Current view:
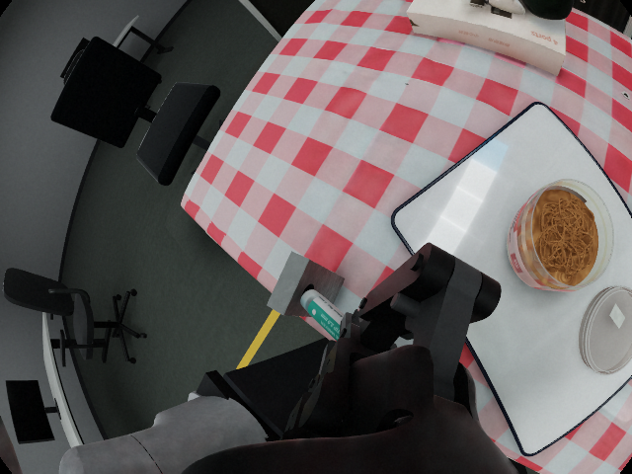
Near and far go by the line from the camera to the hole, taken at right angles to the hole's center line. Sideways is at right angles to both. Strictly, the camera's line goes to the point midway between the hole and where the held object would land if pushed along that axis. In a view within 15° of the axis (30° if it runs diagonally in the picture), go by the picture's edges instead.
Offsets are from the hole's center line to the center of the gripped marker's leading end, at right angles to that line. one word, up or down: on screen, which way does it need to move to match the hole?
up

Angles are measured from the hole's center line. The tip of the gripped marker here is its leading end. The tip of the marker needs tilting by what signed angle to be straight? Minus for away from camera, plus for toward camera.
+19°

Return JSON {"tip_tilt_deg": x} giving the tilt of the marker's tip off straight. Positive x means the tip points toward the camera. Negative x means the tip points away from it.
{"tip_tilt_deg": -19}

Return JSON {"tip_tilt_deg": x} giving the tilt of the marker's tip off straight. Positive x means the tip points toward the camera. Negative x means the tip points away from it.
{"tip_tilt_deg": -19}

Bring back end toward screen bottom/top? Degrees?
Toward screen top, 12°

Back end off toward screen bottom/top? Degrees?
Toward screen bottom, 12°

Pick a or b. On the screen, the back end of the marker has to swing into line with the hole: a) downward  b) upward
b

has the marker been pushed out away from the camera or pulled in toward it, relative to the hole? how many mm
pulled in toward the camera, 7.7 mm

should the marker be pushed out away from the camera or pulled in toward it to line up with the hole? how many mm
pushed out away from the camera, 7.7 mm

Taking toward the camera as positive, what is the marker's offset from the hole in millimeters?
7.7 mm
